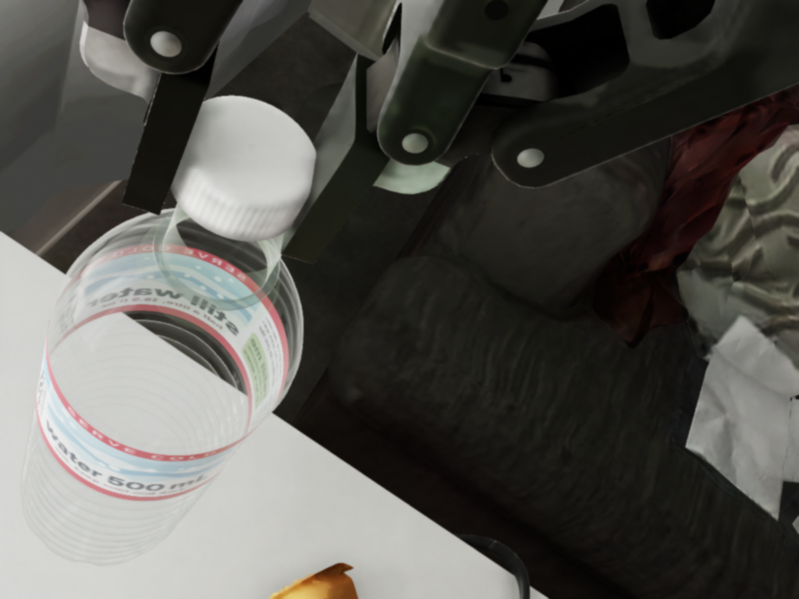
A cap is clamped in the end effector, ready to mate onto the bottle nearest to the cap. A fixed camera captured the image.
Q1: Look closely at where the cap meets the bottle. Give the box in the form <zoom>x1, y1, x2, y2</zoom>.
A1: <zoom>30, 60, 350, 380</zoom>
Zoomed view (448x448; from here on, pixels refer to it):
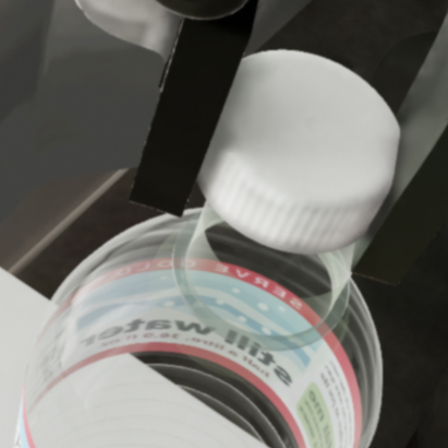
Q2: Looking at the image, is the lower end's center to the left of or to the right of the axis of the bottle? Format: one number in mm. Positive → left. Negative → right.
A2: 3
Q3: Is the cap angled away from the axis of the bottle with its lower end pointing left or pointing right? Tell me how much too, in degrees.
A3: left, 1°
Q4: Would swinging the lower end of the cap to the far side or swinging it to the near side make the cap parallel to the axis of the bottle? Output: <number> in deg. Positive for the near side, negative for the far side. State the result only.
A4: 2
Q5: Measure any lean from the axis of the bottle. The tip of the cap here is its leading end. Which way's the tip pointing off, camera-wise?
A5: Away from the camera.
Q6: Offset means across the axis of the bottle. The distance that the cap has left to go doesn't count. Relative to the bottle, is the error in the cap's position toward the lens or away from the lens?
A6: Away from the lens
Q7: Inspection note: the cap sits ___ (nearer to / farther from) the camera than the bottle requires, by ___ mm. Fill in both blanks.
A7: Farther from, 1 mm
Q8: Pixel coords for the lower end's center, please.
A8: (290, 172)
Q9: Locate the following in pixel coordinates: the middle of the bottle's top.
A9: (265, 269)
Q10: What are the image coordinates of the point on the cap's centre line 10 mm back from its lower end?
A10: (310, 128)
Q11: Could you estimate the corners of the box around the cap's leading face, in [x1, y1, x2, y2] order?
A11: [192, 95, 380, 253]
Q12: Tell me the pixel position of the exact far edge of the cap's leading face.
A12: (319, 109)
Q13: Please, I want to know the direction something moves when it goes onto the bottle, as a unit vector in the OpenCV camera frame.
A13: [-0.44, 0.49, 0.75]
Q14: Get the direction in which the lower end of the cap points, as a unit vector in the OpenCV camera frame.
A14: [-0.44, 0.47, 0.77]
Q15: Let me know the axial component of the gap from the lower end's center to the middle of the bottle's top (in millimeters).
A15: 22 mm
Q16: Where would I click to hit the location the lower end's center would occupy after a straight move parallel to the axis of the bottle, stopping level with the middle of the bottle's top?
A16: (252, 257)
